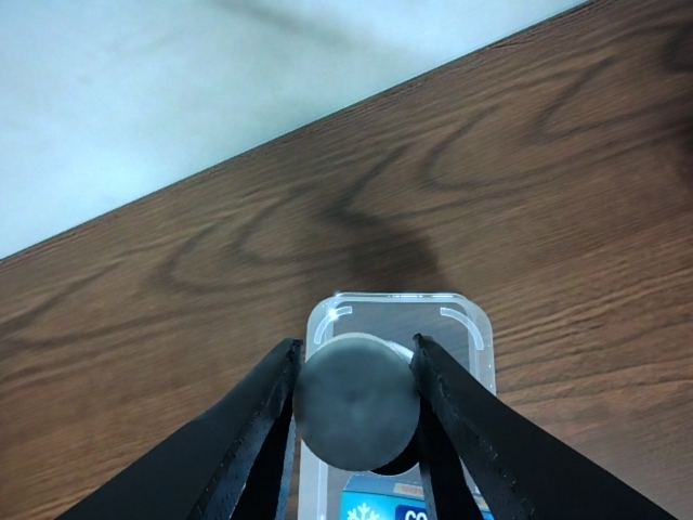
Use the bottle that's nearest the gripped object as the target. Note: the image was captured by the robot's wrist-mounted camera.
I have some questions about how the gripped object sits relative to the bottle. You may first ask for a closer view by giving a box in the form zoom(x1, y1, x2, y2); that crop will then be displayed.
zoom(250, 250, 510, 510)
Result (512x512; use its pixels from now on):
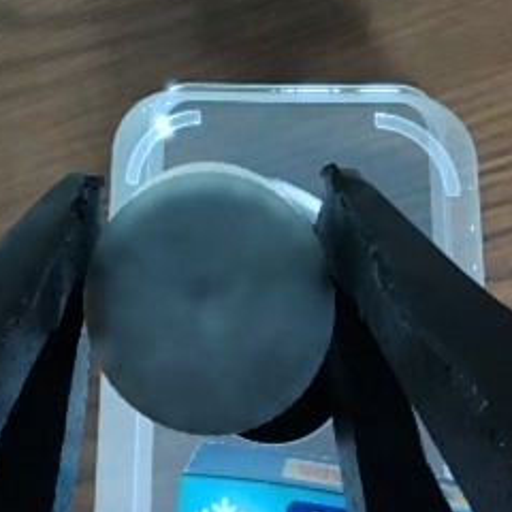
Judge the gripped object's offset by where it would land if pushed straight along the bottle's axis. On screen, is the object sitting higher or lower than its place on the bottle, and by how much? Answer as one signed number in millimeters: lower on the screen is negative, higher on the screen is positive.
+11.9 mm
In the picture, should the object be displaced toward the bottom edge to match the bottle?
Yes
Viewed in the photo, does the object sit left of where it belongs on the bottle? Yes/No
Yes
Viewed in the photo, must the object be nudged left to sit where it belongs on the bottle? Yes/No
No
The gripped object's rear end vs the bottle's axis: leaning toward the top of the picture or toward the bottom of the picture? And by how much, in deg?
Down, 1.9°
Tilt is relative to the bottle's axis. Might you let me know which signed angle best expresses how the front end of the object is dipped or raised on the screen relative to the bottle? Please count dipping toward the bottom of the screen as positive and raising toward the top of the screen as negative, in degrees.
-1.9°
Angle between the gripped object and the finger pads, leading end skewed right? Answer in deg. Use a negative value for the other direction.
1.4
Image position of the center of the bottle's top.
(265, 353)
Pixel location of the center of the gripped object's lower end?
(208, 273)
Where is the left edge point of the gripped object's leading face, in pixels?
(100, 273)
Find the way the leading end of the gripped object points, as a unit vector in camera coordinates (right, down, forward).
[0.03, 0.15, 0.99]
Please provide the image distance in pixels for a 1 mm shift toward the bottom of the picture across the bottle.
7.5
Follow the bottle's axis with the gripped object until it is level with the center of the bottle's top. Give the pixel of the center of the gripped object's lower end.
(215, 264)
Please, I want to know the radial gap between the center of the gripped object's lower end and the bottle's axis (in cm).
1.39 cm
